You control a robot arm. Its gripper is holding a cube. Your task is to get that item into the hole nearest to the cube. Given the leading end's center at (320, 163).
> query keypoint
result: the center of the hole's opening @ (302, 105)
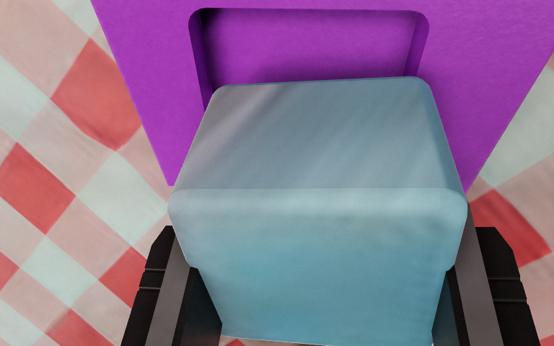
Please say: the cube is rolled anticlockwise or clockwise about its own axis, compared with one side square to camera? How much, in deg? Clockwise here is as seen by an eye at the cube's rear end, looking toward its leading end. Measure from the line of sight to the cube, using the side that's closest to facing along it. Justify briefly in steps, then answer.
Across its leading end, its midline runs from (228, 164) to (419, 161)
Square to the camera, that would run from (227, 159) to (418, 167)
So it's rolled about 5° anticlockwise
Final answer: anticlockwise, 5 degrees
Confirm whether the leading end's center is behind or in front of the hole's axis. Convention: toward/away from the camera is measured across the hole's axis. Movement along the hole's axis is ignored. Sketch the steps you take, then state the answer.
Leading end at (320, 163), hole at (302, 105)
Gap along the axis ≈ 9.2 mm
Pushed straight in, it lands at (320, 138)
Its miss has a component of 32.6 px away from the viewer
Scale that way ≈ 2.55 px/mm
Offset = 32.6 / 2.55 = 12.8 mm
Final answer: behind
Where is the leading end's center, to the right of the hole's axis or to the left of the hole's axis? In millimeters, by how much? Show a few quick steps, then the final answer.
Leading end at (320, 163), hole at (302, 105)
Gap along the axis ≈ 9.2 mm
Pushed straight in, it lands at (320, 138)
Its miss has a component of 18.2 px to the right
Scale that way ≈ 3.65 px/mm
Offset = 18.2 / 3.65 = 5.0 mm
Final answer: right, 5.0 mm
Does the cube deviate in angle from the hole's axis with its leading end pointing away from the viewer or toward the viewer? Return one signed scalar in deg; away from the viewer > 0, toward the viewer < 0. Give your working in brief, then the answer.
Leading end at (320, 163)
30 mm back along its center line: (316, 253)
If it were straight, that would be at (319, 265)
The difference has a component of 10.4 px toward the viewer
At about 1.93 px/mm, that's 10.4 / 1.93 = 5.4 mm
Its rear end leans asin(5.4 / 30) = 10° that way, so its leading end points away from the viewer
Final answer: 10
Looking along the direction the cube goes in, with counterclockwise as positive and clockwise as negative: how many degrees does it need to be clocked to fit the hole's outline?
-6°
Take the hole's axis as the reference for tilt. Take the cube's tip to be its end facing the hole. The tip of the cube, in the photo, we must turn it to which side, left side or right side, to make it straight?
left
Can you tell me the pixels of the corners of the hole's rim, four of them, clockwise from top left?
(178, 7), (439, 10), (388, 171), (215, 165)
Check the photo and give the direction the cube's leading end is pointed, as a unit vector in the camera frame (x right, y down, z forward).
[0.11, -0.67, 0.73]
